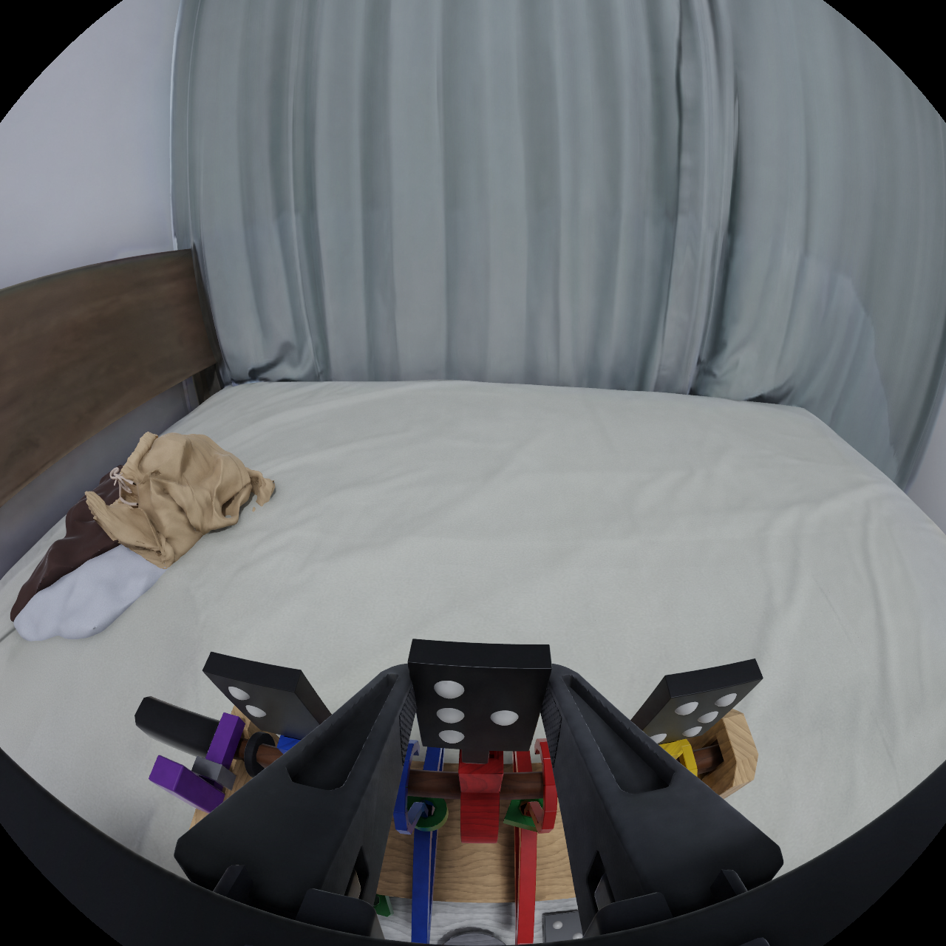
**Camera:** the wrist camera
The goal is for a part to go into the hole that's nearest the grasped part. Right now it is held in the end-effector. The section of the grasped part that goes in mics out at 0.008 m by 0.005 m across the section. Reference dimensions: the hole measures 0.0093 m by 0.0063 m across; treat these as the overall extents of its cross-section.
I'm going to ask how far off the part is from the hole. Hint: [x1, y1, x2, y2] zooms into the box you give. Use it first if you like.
[420, 690, 520, 790]
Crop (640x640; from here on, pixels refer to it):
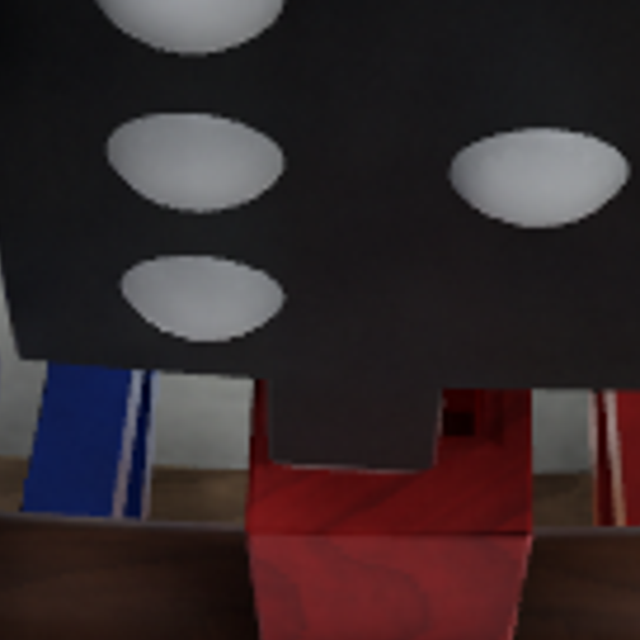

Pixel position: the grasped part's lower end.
(353, 445)

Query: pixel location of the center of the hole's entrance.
(392, 376)

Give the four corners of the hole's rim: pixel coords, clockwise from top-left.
(294, 313), (492, 315), (492, 438), (289, 435)

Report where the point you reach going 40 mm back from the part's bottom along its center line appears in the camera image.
(373, 39)

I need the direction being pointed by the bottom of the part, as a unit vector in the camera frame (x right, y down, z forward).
[-0.01, 0.90, 0.44]

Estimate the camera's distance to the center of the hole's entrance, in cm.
14.0 cm

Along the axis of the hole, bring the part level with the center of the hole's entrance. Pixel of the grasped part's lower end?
(353, 453)

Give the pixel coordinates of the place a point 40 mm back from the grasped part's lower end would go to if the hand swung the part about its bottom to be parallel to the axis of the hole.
(349, 103)

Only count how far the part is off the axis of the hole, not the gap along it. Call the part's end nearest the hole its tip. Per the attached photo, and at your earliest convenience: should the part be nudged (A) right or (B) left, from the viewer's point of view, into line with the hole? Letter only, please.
A

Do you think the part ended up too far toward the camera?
Yes

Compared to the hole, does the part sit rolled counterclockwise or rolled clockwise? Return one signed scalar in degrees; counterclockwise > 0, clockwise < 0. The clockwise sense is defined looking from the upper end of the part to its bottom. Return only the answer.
-1

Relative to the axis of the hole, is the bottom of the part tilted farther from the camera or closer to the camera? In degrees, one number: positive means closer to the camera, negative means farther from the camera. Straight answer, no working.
4

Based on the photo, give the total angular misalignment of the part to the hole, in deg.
4°
